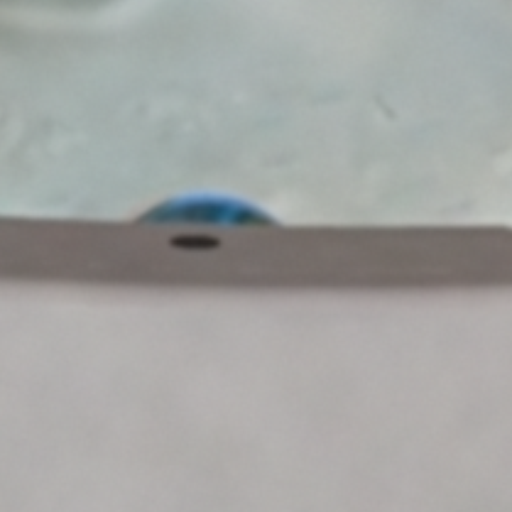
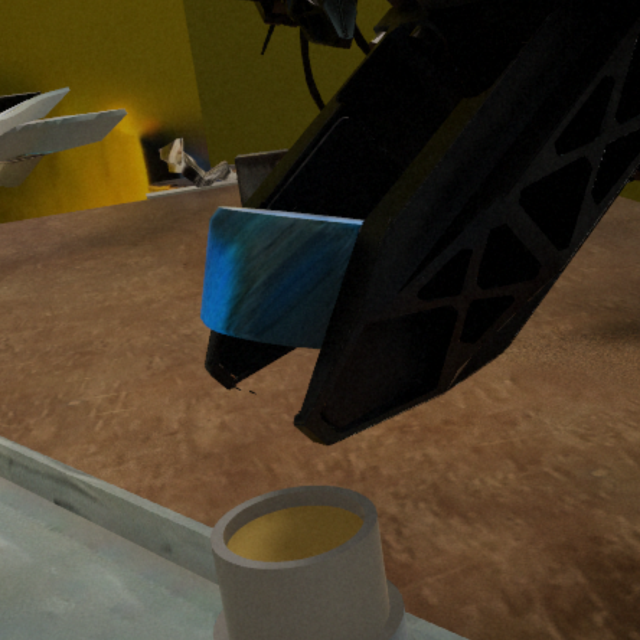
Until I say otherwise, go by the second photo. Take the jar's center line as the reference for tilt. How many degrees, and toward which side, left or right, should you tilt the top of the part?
14 degrees, left

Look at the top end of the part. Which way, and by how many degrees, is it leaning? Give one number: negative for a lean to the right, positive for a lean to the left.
-14°

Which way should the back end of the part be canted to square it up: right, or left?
It should be canted left.

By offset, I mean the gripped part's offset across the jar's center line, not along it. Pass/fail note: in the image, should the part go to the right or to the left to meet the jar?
To the left

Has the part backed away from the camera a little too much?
Yes

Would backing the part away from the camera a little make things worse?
Yes

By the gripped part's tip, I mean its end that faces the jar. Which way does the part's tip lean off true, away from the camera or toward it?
Toward

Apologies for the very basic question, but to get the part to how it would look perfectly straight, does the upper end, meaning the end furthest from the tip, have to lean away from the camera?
No
